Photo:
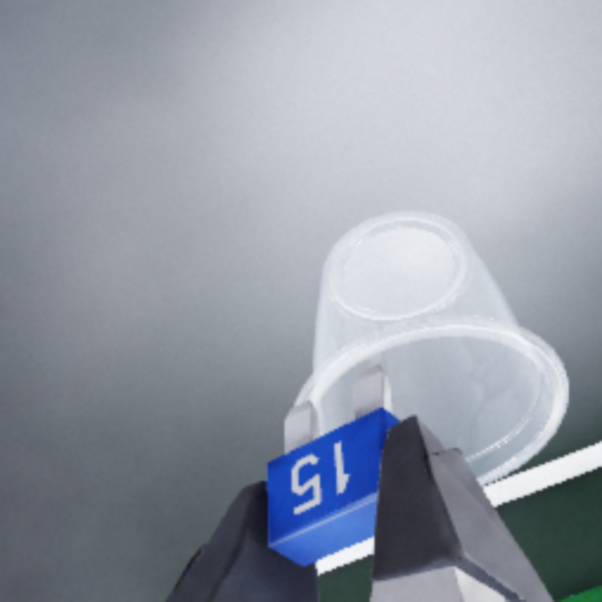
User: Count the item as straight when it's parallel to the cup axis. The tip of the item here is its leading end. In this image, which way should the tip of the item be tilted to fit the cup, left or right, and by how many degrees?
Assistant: Left, 4 degrees

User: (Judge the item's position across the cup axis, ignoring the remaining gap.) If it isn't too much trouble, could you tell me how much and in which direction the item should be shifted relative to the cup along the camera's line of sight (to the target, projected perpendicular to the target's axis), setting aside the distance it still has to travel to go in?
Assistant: 20.0 mm away from the camera

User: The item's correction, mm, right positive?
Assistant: 13.1 mm
